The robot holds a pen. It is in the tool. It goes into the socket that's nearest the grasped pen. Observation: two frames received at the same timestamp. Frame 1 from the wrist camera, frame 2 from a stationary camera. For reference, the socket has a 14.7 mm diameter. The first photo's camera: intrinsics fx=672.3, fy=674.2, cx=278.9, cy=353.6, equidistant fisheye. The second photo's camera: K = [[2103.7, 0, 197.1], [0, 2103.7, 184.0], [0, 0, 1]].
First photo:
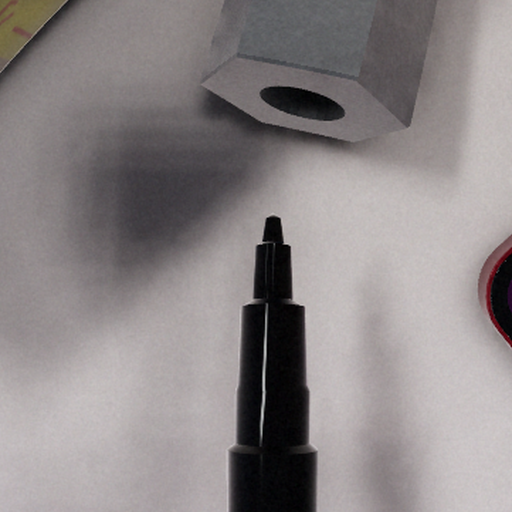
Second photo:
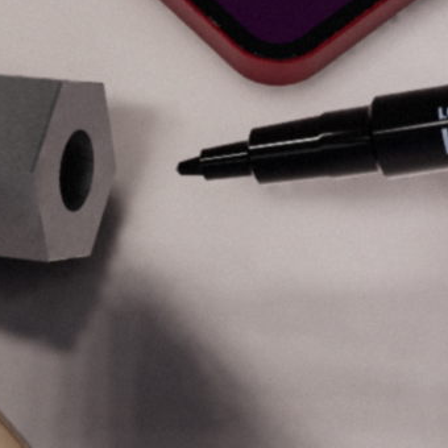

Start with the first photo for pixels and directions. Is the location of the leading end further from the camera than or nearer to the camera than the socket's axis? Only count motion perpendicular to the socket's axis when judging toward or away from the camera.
Nearer
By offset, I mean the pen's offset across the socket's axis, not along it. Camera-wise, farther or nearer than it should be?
Nearer
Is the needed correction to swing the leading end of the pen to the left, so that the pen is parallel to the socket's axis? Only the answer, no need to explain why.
No
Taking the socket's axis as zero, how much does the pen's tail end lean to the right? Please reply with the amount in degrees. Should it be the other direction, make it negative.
13.7
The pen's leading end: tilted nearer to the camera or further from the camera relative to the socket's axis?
Further
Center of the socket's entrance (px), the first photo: [302, 104]
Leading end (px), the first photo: [273, 212]
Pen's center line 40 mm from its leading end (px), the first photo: [272, 468]
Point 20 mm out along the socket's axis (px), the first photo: [273, 216]
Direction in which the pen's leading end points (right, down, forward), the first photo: [0.00, -1.00, 0.03]
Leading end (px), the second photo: [175, 169]
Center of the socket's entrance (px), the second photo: [77, 170]
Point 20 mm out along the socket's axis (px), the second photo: [180, 181]
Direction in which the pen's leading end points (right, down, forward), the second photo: [-0.95, 0.15, 0.28]
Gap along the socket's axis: 20 mm
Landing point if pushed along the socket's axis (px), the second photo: [71, 159]
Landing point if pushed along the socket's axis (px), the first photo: [303, 97]
